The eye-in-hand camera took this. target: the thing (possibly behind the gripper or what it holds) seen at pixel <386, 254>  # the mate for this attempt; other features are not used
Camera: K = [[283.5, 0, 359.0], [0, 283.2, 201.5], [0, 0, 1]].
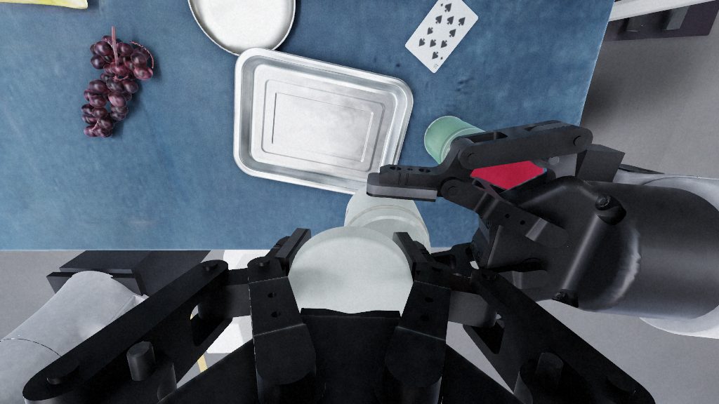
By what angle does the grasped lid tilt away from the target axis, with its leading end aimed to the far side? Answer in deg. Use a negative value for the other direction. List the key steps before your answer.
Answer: Leading end at (350, 278)
10 mm back along its center line: (350, 293)
If it were straight, that would be at (349, 294)
The difference has a component of 0.5 px to the near side
At about 1.87 px/mm, that's 0.5 / 1.87 = 0.3 mm
Its rear end leans asin(0.3 / 10) = 2° that way, so its leading end points to the far side
Final answer: 2
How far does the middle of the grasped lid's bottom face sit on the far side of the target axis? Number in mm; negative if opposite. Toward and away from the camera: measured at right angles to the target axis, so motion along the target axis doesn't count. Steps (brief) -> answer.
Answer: Leading end at (350, 278), target at (386, 254)
Gap along the axis ≈ 19.7 mm
Pushed straight on, it lands at (351, 253)
Its miss has a component of 3.5 px to the near side
Scale that way ≈ 1.63 px/mm
Offset = 3.5 / 1.63 = 2.1 mm
Final answer: -2.1
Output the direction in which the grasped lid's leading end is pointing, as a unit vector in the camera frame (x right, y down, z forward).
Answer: [-0.01, -0.39, 0.92]
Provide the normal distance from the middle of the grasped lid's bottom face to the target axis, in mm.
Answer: 18.1
